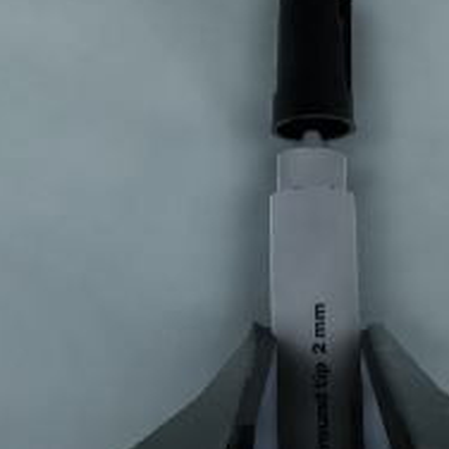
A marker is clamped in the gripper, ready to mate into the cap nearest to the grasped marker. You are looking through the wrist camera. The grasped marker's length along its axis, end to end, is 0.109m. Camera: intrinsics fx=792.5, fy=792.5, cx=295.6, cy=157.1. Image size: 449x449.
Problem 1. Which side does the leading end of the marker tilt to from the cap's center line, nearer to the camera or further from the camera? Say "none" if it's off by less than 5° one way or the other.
none
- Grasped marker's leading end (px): (311, 130)
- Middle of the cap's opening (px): (313, 129)
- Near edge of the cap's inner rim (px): (313, 117)
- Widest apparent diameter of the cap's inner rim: 73 px
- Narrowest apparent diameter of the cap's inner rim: 23 px
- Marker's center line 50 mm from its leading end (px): (319, 406)
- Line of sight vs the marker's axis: 71°
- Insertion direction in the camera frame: [-0.02, -0.96, 0.29]
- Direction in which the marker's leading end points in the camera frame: [-0.02, -0.96, 0.29]
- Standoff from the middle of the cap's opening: 0.7 mm
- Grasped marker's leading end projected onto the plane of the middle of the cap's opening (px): (311, 127)
